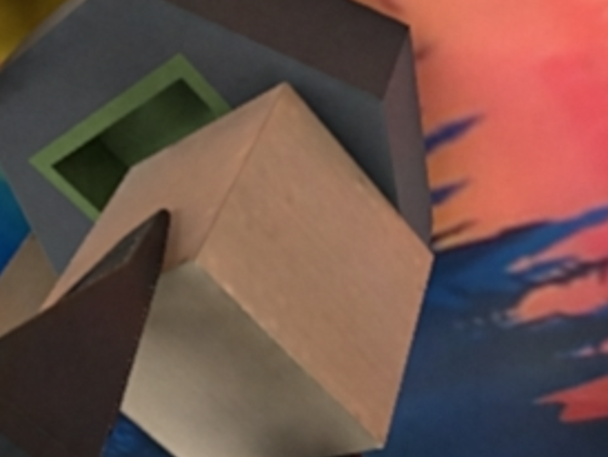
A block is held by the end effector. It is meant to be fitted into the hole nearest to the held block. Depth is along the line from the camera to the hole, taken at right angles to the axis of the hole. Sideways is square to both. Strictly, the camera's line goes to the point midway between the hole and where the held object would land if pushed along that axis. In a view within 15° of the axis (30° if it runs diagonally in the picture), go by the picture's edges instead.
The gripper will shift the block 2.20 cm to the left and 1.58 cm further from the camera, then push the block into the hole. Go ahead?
Yes. It's already straight, so go ahead.
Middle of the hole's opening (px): (190, 203)
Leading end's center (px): (278, 210)
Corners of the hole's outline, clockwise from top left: (49, 166), (181, 76), (338, 244), (196, 303)
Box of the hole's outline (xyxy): [49, 76, 338, 303]
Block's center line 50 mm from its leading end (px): (211, 359)
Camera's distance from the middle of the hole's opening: 24.4 cm
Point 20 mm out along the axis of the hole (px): (162, 254)
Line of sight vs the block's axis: 46.9°
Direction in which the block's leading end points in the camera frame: [0.31, -0.68, 0.67]
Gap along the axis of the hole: 0.23 cm
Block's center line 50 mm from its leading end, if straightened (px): (213, 358)
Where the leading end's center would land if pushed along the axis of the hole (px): (281, 204)
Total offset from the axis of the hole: 2.71 cm
